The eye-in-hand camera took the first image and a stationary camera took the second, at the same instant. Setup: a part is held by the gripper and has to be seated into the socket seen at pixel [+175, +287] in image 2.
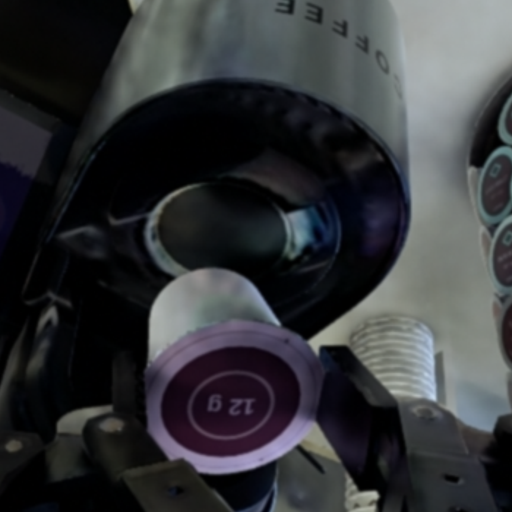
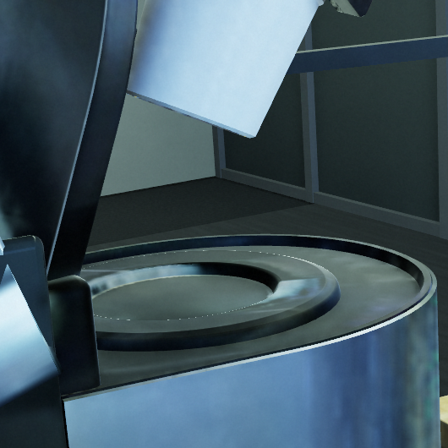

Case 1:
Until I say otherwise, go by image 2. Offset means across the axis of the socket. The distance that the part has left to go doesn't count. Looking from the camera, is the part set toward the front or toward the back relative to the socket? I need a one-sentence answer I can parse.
It is set toward the back.
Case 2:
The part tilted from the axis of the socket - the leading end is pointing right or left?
Left
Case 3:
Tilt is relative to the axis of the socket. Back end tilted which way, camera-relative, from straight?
Away from the camera.
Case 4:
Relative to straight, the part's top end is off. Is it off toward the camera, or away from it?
away
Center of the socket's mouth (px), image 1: (219, 242)
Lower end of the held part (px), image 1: (206, 319)
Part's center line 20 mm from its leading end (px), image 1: (216, 354)
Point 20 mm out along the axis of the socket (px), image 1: (212, 282)
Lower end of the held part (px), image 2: (187, 115)
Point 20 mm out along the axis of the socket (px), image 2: (169, 214)
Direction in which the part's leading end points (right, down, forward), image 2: [-0.34, 0.92, 0.18]
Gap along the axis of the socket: 44.1 mm
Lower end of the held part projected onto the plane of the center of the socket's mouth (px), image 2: (199, 278)
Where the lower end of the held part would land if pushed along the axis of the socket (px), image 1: (223, 222)
